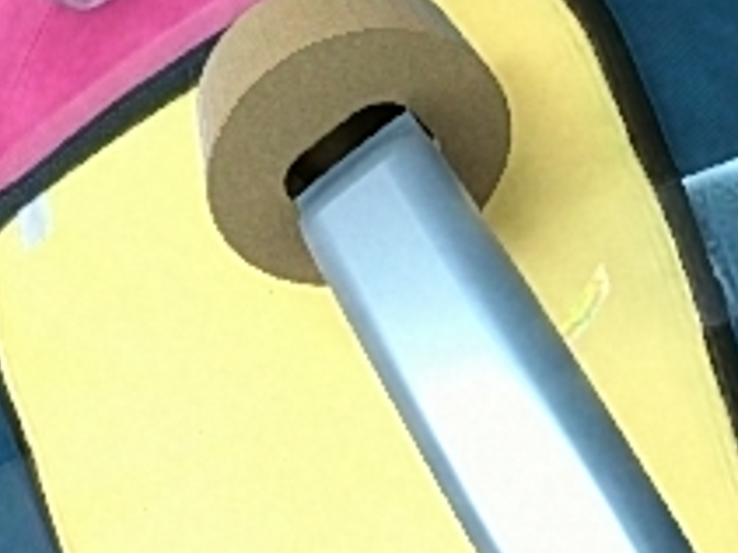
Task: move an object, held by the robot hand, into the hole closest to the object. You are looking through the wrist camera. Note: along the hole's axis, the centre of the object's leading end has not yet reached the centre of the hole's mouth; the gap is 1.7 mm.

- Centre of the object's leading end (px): (349,153)
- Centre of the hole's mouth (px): (363,168)
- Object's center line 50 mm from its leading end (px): (438,300)
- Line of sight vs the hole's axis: 35°
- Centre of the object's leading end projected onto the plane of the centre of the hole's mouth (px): (348,150)
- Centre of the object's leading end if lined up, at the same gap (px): (365,171)
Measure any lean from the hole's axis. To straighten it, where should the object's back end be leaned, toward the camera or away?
It should be leaned toward the camera.
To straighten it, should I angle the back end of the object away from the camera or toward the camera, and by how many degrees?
Toward the camera, 17 degrees
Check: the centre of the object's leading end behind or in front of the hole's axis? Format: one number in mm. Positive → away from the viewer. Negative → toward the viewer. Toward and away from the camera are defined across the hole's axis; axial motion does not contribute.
-7
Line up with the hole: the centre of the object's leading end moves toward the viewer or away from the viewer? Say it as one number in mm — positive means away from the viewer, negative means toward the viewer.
7
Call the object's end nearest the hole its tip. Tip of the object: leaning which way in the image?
Left
